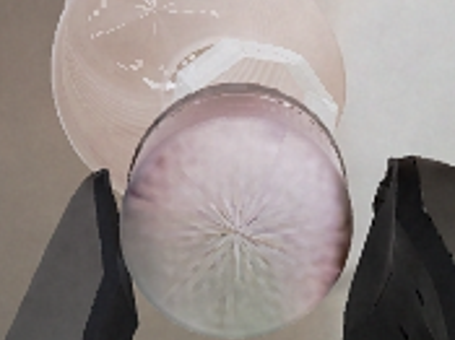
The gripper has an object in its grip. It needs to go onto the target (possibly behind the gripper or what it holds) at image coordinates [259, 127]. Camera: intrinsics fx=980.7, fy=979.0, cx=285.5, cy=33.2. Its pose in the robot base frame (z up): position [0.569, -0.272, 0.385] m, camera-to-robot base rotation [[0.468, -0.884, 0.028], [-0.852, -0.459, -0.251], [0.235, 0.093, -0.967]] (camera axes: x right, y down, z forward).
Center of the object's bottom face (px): [237, 189]
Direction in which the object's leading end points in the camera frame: [-0.07, -0.11, 0.99]
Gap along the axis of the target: 11 mm
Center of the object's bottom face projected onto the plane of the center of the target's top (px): [224, 172]
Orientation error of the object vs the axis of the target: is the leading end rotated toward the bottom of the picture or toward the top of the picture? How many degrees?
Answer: Up, 1°
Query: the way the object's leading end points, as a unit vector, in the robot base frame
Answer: [0.09, -0.14, -0.99]
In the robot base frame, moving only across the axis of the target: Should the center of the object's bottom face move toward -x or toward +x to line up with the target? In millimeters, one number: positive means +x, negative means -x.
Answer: 9
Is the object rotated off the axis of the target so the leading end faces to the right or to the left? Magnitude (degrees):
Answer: Right, 9°
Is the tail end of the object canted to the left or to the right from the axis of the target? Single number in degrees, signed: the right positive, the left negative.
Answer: -9
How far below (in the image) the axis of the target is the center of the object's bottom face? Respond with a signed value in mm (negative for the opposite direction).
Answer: 7
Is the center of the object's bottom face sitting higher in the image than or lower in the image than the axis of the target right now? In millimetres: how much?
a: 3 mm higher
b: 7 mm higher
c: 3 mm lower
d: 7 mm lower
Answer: d
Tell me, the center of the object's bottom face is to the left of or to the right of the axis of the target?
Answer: Left
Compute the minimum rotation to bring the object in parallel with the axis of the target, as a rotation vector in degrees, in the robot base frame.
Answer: [8, 5, 0]
